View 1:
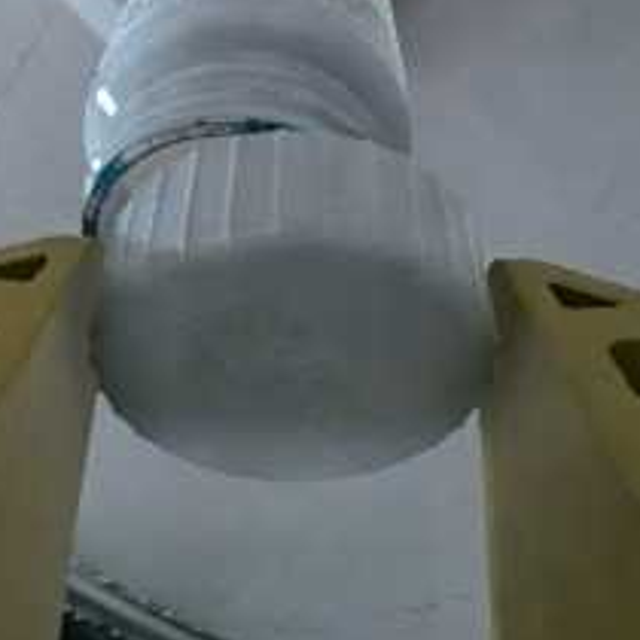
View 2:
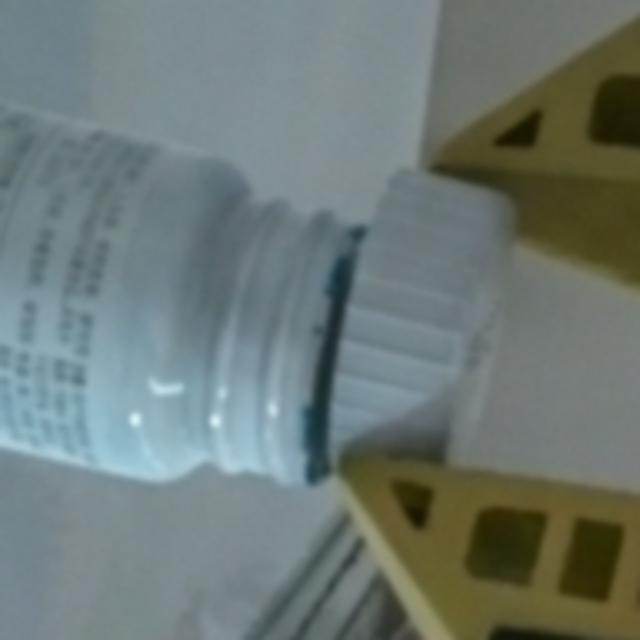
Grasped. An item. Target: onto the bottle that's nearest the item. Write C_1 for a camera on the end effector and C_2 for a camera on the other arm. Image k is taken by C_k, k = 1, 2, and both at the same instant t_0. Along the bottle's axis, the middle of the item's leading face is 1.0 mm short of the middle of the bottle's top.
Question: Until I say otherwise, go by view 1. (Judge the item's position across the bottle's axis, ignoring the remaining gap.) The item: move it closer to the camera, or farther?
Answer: Closer

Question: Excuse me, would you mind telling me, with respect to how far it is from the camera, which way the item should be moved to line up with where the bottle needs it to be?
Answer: Nearer the camera

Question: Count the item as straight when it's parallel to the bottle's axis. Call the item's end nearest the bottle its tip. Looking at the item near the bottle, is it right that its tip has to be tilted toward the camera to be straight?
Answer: No
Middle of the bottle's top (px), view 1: (236,253)
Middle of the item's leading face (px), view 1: (294,277)
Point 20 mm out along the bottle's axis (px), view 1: (221,388)
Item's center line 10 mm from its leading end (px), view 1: (293,343)
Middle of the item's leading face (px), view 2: (369,321)
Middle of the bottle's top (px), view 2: (346,357)
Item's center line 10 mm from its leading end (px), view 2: (443,339)
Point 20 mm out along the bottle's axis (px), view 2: (495,392)
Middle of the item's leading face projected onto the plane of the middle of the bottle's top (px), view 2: (361,319)
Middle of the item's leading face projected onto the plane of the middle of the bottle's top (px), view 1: (294,271)

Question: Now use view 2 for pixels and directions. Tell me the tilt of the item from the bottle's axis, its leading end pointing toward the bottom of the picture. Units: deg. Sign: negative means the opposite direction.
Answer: 0

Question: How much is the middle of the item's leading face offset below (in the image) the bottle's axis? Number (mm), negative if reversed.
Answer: -5.3

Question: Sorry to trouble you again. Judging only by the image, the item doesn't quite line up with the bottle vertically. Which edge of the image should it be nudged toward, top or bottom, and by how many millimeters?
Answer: Bottom, 5.3 mm
